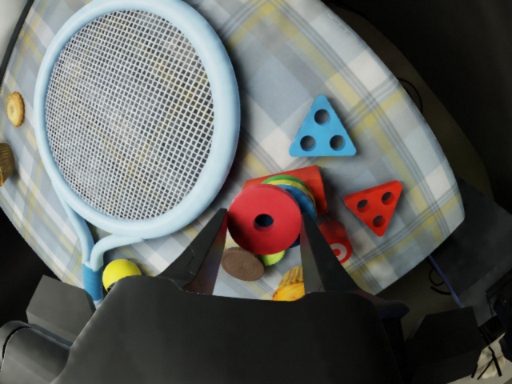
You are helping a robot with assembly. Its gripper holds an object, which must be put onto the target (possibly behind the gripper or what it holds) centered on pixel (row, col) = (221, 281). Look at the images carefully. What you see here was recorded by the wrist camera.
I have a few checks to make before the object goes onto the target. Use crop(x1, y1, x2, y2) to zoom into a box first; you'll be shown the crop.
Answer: crop(190, 140, 360, 310)
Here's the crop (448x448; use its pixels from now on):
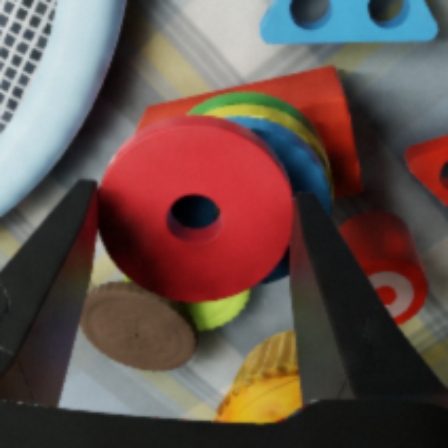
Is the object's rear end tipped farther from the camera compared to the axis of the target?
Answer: No
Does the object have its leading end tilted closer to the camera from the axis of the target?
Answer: No
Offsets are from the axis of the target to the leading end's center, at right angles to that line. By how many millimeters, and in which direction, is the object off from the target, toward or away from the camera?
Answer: 3.1 mm toward the camera
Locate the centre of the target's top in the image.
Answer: (239, 213)
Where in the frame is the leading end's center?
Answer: (195, 204)
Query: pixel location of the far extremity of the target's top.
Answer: (227, 287)
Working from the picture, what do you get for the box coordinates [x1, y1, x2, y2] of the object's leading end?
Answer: [101, 113, 291, 285]
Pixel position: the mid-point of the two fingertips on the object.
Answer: (188, 201)
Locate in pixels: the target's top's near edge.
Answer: (252, 127)
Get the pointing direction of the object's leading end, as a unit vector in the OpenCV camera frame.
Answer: [0.07, -0.33, 0.94]
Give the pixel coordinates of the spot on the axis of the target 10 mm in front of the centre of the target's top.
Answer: (237, 235)
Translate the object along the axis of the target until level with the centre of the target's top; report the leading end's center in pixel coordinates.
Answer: (197, 196)
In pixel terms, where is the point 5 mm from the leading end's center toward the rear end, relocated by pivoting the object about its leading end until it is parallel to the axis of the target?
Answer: (193, 215)
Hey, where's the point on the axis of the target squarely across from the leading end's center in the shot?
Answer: (238, 222)
